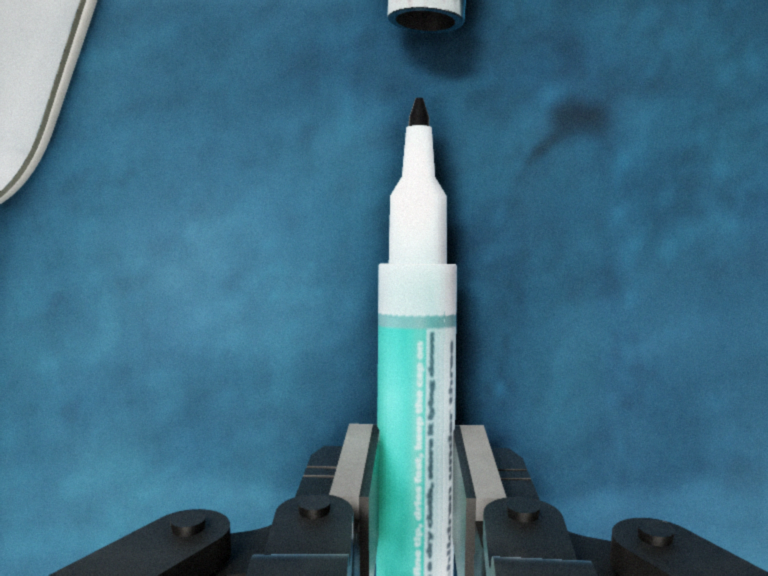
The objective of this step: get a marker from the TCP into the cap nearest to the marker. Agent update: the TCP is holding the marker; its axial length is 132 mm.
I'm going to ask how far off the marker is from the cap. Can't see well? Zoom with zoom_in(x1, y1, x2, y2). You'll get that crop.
zoom_in(230, 0, 550, 320)
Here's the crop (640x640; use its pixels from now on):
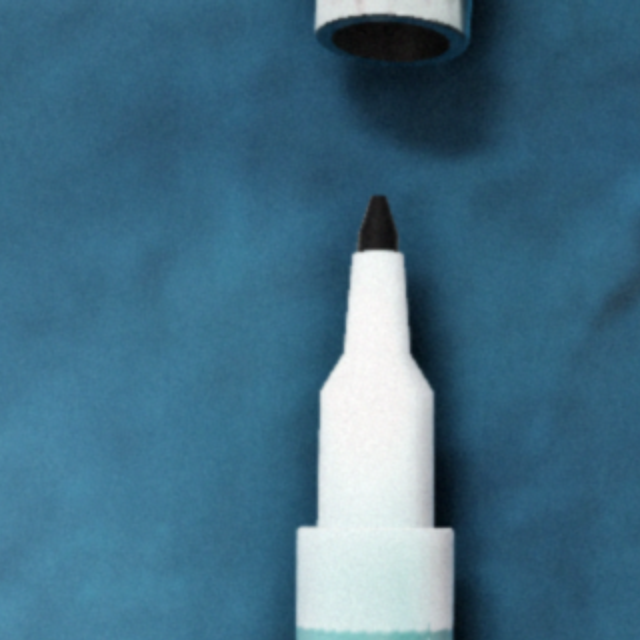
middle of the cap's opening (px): (390, 42)
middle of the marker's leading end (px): (378, 196)
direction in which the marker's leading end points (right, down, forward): [0.01, -1.00, -0.03]
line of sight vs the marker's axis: 77.3°
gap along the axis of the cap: 16.4 mm
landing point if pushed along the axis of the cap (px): (390, 35)

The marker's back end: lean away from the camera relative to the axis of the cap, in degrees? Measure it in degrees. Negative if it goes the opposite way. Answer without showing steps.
-0.2

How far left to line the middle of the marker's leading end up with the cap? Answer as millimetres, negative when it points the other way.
-0.1

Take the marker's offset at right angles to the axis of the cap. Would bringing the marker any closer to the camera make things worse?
Yes
